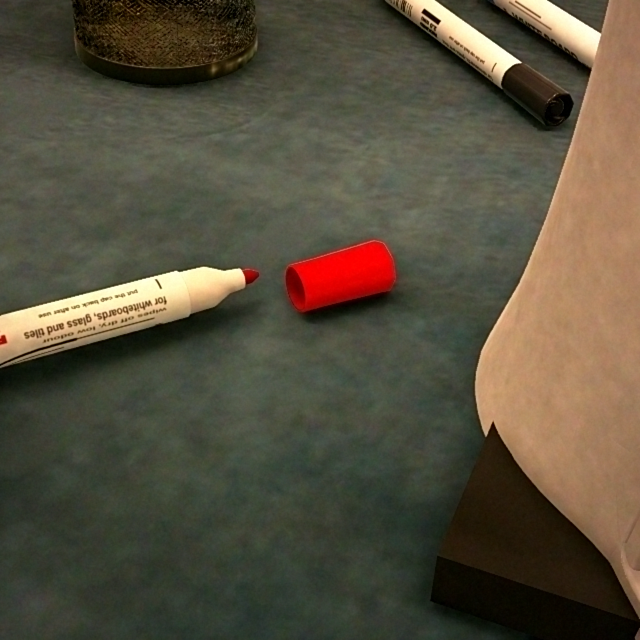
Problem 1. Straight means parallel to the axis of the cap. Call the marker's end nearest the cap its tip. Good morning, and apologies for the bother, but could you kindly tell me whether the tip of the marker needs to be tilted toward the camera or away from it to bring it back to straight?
Toward
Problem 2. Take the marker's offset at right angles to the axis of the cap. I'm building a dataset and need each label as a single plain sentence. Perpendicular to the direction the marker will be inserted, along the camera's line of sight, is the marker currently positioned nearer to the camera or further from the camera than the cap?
It is positioned further from the camera.
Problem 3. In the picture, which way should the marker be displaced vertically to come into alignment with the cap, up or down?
Down
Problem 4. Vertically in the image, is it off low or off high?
High
